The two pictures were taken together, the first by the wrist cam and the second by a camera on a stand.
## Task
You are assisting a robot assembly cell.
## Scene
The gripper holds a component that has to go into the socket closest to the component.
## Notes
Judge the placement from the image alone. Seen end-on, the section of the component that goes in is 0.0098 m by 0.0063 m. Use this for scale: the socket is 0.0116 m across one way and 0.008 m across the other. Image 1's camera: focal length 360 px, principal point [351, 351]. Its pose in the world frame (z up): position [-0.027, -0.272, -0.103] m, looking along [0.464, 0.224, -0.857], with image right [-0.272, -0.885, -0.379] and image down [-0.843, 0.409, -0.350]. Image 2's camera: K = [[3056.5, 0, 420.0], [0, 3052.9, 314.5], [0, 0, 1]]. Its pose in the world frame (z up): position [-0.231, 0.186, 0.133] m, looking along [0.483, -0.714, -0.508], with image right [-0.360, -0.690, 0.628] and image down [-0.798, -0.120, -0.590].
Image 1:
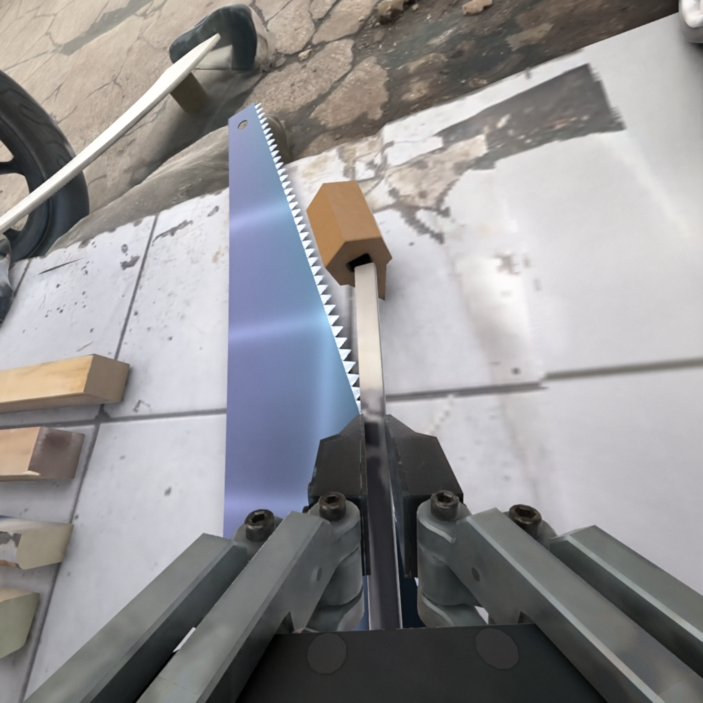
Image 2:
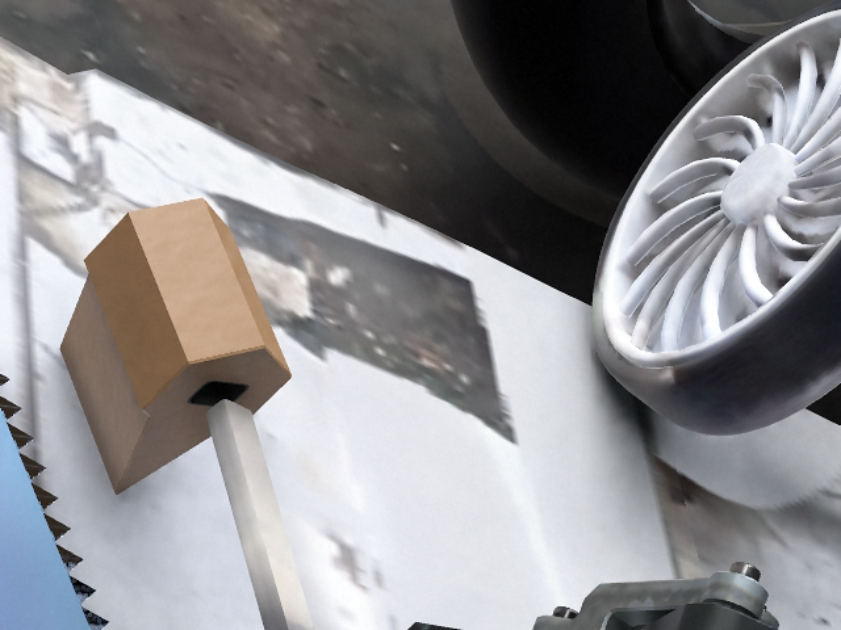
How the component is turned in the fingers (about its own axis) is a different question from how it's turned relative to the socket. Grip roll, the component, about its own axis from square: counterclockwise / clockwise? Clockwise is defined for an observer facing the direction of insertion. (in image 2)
Counterclockwise

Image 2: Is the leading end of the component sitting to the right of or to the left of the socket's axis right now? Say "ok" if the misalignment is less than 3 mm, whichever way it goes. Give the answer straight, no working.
ok

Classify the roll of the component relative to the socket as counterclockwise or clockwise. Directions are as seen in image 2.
Clockwise

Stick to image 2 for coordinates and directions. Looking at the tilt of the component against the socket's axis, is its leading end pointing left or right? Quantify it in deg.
Right, 5 degrees

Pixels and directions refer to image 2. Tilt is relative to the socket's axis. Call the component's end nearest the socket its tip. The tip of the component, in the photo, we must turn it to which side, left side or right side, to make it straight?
left

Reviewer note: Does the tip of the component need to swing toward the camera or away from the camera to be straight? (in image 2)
The tip needs to swing 13° toward the camera.

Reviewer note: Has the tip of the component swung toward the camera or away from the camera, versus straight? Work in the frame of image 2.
The tip has swung 13° away from the camera.

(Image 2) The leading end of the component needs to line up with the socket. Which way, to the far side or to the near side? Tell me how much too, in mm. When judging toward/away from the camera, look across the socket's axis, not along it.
Near side, 2 mm
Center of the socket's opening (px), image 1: [359, 263]
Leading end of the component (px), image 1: [365, 268]
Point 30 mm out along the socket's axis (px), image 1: [378, 312]
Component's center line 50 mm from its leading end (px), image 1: [371, 363]
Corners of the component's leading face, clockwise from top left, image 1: [353, 265], [374, 262], [376, 270], [356, 274]
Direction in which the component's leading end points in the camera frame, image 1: [-0.03, -0.88, 0.47]
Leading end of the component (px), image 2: [228, 411]
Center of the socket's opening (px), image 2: [218, 394]
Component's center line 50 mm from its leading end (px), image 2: [278, 588]
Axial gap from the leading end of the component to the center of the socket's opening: 4 mm
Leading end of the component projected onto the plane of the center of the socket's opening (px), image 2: [222, 396]
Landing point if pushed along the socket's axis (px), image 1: [362, 262]

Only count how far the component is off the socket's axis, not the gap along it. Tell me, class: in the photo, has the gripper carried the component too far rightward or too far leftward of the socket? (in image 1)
It has carried it too far rightward.
